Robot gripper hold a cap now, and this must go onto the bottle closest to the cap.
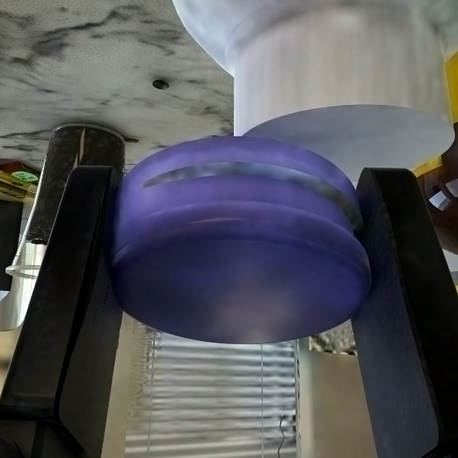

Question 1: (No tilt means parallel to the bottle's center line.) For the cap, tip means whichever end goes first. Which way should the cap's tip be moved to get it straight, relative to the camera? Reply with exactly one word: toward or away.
toward

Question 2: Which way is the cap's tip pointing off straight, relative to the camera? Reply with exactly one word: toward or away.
away

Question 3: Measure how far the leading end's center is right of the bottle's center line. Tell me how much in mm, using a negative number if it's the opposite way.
-17.1

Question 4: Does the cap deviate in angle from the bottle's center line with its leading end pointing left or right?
Left

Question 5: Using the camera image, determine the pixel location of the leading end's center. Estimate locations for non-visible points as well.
x=233, y=215

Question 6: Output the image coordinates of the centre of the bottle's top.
x=337, y=151

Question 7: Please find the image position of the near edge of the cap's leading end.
x=216, y=134

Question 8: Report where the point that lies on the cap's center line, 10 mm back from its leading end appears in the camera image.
x=234, y=270

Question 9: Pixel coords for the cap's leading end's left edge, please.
x=118, y=221

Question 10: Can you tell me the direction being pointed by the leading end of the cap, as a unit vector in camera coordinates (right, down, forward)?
[0.07, -0.80, 0.60]

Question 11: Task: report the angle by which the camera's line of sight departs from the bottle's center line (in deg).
69

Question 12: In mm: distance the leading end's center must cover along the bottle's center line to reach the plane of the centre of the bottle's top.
11.6 mm

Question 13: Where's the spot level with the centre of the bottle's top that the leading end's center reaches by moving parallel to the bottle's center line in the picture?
x=234, y=150
